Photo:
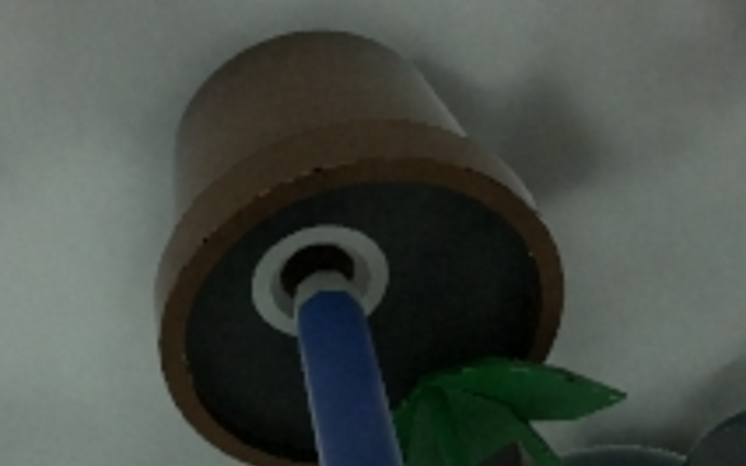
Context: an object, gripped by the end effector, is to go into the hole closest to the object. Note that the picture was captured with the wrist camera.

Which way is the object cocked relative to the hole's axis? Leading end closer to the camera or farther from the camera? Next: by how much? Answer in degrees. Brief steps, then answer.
Leading end at x=324, y=294
30 mm back along its center line: x=349, y=408
If it were straight, that would be at x=362, y=424
The difference has a component of 17.4 px closer to the camera
At about 5.03 px/mm, that's 17.4 / 5.03 = 3.5 mm
Its rear end leans asin(3.5 / 30) = 7° that way, so its leading end points farther from the camera
Final answer: 7° farther
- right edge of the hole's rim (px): x=366, y=269
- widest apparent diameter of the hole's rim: 94 px
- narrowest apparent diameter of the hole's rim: 74 px
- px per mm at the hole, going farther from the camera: 4.9
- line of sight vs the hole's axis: 39°
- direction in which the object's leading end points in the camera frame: [-0.13, -0.62, 0.78]
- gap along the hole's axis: 3.1 mm
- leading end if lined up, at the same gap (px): x=324, y=295
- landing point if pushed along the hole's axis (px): x=321, y=282
